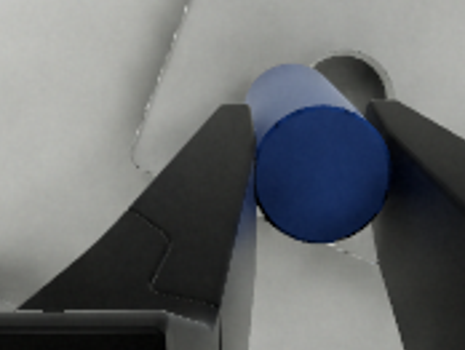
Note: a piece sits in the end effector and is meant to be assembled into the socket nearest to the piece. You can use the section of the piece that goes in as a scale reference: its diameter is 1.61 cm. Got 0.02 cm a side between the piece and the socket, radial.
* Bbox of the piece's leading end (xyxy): [243, 63, 337, 156]
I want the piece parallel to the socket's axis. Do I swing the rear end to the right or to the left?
Left
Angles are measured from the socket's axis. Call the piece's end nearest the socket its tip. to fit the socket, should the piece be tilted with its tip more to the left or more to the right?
right
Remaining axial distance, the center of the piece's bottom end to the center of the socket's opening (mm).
Unclear when looking along the axis: about 0 to 13 mm. A look from the side would help.
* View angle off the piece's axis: 10°
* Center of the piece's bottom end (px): [290, 110]
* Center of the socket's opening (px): [345, 99]
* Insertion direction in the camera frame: [0.13, -0.01, 0.99]
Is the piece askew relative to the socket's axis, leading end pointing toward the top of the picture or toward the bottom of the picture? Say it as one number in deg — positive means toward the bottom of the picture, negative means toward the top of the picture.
-8
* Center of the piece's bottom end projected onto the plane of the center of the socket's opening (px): [291, 109]
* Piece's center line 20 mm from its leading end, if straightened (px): [287, 110]
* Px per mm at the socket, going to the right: 5.8
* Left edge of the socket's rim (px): [296, 99]
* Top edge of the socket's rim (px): [345, 50]
